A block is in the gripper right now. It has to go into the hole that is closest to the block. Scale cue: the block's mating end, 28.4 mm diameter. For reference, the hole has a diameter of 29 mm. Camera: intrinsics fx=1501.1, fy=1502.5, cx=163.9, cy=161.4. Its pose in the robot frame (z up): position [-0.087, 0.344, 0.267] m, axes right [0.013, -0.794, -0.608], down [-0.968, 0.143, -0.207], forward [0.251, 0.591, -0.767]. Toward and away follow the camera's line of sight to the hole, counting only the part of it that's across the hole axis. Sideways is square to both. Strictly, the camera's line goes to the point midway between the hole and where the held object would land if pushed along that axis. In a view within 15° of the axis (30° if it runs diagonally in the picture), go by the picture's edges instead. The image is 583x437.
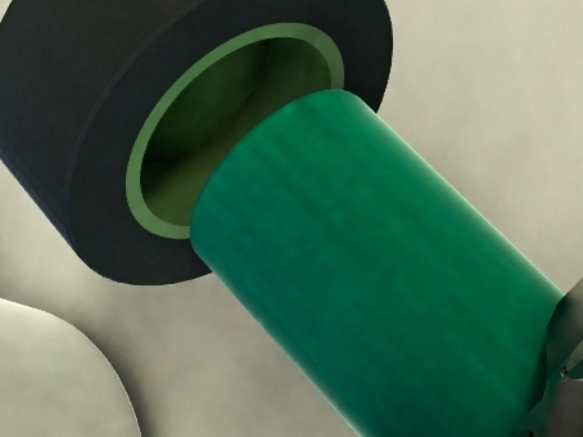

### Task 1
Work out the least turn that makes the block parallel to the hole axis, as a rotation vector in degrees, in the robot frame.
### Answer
[-5, 5, 2]
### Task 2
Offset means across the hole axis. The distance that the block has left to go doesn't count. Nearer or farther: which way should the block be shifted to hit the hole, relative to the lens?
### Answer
Nearer
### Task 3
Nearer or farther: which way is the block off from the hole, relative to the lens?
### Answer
Farther
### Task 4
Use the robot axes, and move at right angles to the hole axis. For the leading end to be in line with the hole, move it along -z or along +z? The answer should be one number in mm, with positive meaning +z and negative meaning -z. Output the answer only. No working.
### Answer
5.9
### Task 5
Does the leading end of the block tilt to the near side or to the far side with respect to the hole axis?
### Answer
Near side
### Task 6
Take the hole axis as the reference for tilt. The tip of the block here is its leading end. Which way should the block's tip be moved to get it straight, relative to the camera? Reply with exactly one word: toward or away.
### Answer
away
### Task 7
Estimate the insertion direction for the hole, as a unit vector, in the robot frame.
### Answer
[0.72, 0.70, 0.00]
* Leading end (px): (275, 173)
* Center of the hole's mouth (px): (238, 134)
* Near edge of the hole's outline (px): (188, 83)
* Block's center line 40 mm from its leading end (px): (495, 402)
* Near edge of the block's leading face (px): (238, 136)
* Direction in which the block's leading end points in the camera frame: [-0.59, -0.65, 0.49]
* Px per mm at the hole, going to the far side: 4.6
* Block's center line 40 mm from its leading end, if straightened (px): (487, 390)
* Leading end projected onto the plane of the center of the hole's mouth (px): (257, 154)
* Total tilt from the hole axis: 7 deg
